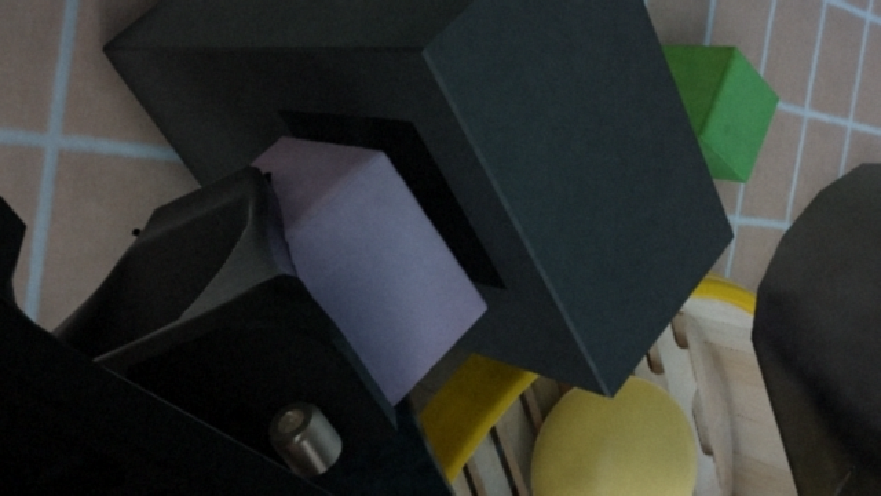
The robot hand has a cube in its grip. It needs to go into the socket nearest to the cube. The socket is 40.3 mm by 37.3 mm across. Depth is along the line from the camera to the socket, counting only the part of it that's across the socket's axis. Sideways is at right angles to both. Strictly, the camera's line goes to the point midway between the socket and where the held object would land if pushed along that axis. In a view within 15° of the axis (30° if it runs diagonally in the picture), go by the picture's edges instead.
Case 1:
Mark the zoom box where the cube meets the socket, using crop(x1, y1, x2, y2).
crop(270, 60, 630, 420)
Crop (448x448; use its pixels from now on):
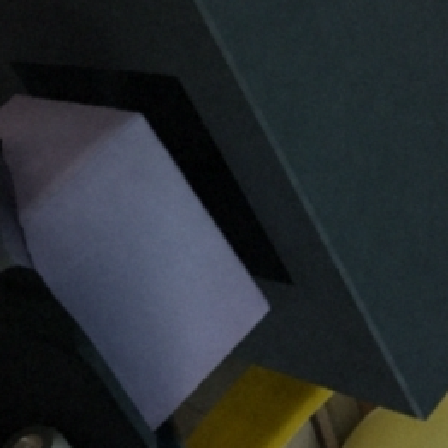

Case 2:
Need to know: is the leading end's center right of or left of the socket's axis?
Right

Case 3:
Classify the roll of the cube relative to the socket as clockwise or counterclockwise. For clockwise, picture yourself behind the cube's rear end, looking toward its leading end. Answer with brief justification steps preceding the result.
Across its leading end, its midline runs from [74, 98] to [201, 281]
Matched to the socket, that would run from [79, 99] to [196, 279]
So it's rolled about 5° counterclockwise
=> Counterclockwise

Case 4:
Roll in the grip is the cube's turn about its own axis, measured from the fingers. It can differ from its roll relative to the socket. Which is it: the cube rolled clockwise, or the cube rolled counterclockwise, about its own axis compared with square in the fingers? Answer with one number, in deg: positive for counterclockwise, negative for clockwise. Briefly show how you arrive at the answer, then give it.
Across its leading end, its midline runs from [74, 98] to [201, 281]
Square in the fingers, that would run from [84, 100] to [191, 278]
So it's rolled about 8° counterclockwise
=> 8

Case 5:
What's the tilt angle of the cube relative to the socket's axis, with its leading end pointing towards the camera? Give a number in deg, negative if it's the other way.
4

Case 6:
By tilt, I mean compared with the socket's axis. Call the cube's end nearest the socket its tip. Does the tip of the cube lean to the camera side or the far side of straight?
It leans to the camera side, by 4°.

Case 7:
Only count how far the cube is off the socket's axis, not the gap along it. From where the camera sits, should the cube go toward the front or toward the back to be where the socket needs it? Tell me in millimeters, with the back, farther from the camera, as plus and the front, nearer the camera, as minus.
-2.5 mm

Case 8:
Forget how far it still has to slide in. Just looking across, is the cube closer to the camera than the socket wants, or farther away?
farther away

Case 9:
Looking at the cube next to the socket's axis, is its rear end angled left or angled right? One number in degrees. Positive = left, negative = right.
1

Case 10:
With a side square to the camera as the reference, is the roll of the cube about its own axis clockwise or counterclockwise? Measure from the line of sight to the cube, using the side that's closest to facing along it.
Clockwise
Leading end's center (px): [140, 194]
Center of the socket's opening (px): [146, 170]
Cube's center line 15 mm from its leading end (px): [68, 263]
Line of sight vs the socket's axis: 66°
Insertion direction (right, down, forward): [0.62, -0.67, 0.41]
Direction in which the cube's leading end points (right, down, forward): [0.66, -0.67, 0.35]
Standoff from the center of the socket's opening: 2.2 mm
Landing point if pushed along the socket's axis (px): [150, 184]
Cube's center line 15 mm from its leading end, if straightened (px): [72, 264]
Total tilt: 4°
